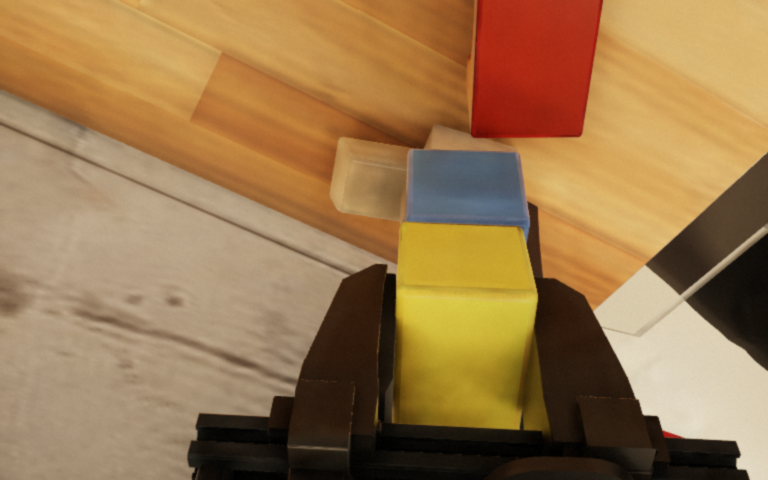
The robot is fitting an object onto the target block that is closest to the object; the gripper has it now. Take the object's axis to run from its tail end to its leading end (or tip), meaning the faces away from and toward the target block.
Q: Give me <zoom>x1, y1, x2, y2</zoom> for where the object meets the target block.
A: <zoom>240, 120, 600, 480</zoom>
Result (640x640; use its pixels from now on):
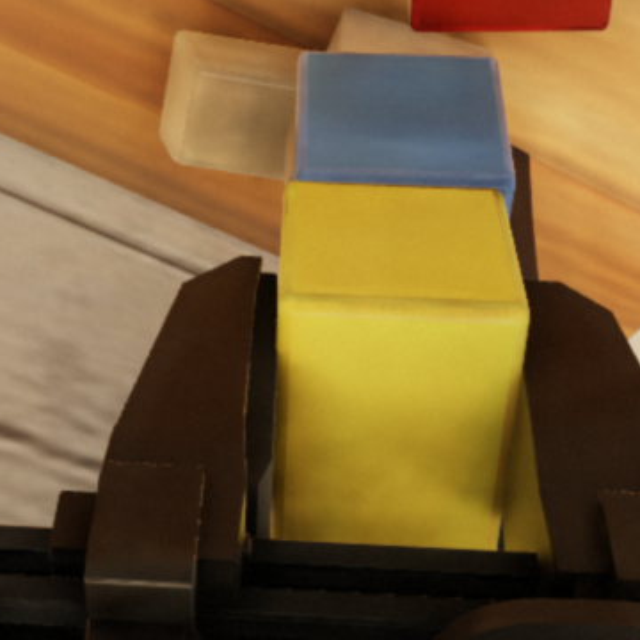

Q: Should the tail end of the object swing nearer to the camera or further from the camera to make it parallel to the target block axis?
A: Further

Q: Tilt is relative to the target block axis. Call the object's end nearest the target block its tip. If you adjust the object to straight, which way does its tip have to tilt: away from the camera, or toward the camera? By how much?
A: Toward the camera, 11 degrees
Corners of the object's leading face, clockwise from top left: (284, 175), (503, 183), (460, 535), (272, 526)
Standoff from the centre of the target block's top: 5.5 mm

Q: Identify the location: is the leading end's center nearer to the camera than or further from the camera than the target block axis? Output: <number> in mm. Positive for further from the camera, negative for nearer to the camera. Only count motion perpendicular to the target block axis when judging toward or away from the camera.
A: -0.2
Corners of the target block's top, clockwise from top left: (297, 174), (521, 183), (465, 478), (280, 470)
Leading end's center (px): (378, 368)
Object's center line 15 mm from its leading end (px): (382, 438)
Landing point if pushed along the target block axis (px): (377, 340)
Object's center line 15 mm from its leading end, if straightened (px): (382, 453)
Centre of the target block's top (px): (389, 340)

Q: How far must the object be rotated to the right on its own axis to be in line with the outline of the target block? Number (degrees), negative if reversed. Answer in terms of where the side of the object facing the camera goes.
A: 1
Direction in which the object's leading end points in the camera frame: [0.04, -0.51, 0.86]

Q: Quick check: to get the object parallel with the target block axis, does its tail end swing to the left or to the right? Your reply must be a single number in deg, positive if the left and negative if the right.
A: 0
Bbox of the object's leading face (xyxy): [272, 175, 503, 535]

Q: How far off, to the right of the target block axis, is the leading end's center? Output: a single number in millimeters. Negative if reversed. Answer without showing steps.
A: -1.7

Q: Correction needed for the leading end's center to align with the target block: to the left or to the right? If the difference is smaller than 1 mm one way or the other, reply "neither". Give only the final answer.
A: Right
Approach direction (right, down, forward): [0.03, -0.66, 0.75]

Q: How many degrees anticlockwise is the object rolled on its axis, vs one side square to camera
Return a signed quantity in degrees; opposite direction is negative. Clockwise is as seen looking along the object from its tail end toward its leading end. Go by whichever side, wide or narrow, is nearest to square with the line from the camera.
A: -6
